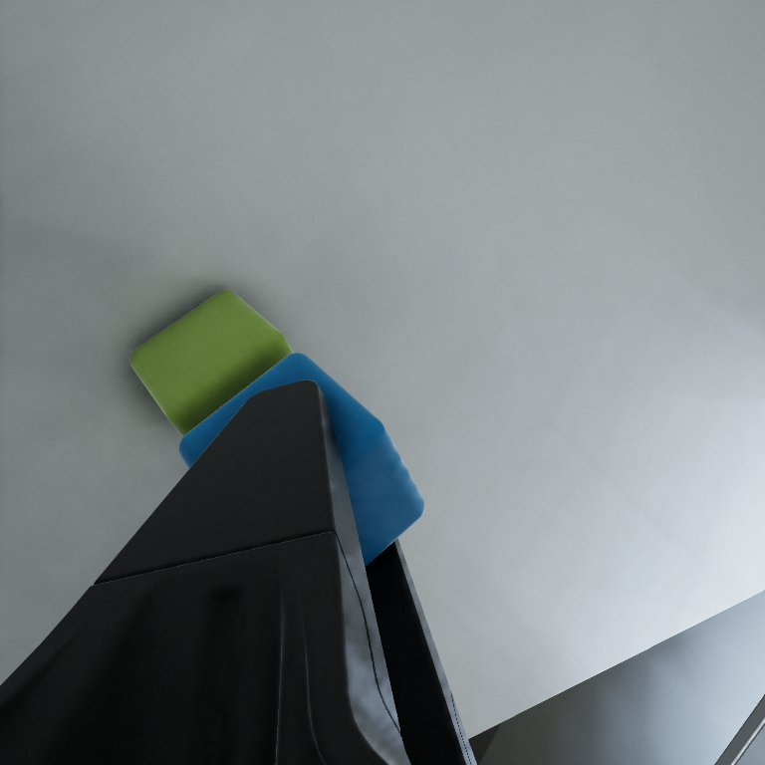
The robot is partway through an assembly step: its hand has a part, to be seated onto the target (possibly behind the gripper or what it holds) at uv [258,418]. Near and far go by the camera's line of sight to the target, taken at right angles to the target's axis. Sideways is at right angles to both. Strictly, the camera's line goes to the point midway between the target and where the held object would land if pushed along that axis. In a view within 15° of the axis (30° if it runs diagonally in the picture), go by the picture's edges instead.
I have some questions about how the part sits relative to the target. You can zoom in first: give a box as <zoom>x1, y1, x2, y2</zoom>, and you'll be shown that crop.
<zoom>50, 240, 410, 600</zoom>
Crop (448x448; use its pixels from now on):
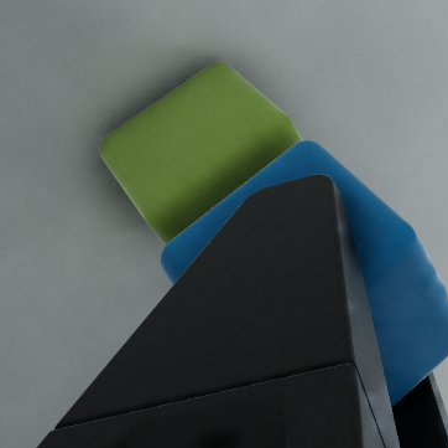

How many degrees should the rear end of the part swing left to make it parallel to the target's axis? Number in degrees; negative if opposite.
0

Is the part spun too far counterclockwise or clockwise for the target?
Counterclockwise

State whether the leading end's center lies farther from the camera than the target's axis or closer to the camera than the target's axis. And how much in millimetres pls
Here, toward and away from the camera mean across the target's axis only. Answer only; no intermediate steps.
Closer, 5.5 mm

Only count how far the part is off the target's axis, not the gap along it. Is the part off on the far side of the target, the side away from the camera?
No

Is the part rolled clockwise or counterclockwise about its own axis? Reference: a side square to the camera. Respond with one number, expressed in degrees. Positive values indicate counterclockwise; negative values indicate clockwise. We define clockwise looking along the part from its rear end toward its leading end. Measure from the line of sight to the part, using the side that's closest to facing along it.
-2
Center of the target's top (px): (259, 222)
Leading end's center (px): (271, 242)
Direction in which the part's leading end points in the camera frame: [-0.57, -0.47, 0.67]

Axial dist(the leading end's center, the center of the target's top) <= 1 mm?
No
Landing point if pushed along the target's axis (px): (238, 204)
